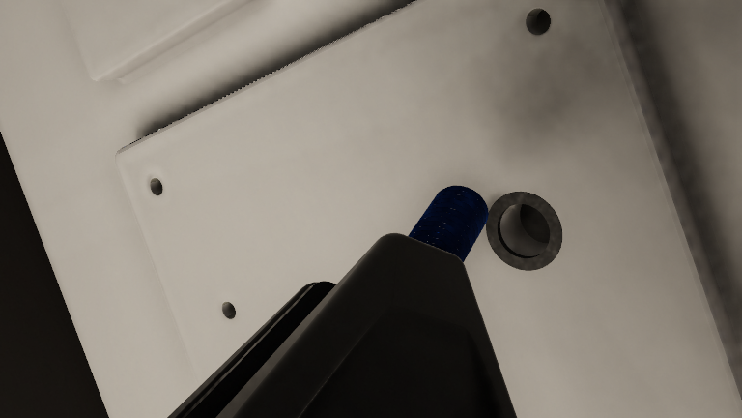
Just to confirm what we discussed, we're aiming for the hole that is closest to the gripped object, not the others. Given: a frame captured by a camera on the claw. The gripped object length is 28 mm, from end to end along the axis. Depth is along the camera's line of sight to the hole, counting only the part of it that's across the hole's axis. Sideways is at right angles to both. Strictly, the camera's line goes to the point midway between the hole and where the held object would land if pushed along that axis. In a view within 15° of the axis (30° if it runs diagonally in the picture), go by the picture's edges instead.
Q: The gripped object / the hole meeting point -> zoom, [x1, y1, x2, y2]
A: [370, 80, 600, 310]
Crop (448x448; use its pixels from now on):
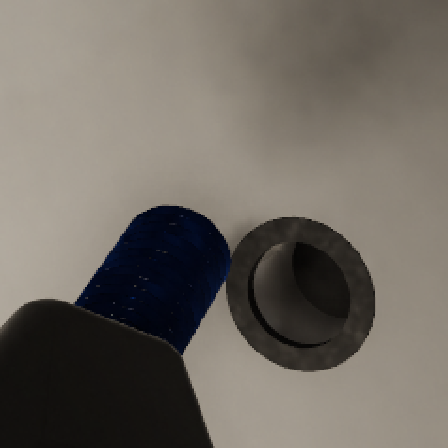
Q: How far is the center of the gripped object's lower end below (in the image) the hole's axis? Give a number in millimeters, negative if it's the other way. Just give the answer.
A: -7.5
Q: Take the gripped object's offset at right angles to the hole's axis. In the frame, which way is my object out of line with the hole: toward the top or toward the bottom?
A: top
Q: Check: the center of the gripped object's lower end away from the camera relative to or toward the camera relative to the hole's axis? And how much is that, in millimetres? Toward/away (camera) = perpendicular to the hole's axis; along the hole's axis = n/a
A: 0.0 mm
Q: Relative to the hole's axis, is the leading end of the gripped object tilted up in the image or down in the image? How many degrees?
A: 17 degrees up
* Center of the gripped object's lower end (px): (177, 251)
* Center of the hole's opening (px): (298, 295)
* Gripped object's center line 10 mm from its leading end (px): (133, 320)
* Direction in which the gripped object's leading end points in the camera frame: [0.39, -0.48, 0.79]
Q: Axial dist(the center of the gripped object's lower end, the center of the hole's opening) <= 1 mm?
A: No
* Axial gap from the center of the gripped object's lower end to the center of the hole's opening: 12.9 mm
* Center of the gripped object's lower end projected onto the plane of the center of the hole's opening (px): (250, 214)
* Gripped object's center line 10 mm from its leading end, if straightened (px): (111, 285)
